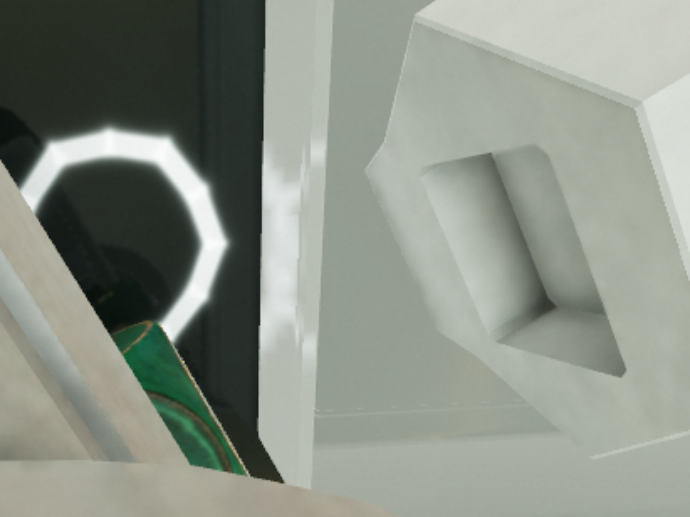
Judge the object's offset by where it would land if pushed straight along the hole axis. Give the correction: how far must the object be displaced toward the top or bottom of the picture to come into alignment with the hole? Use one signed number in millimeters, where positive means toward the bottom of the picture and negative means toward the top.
+6.3 mm
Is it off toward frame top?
Yes
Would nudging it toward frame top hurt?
Yes
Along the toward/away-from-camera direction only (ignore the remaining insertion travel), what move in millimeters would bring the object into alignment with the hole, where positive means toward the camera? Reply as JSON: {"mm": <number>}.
{"mm": -6.0}
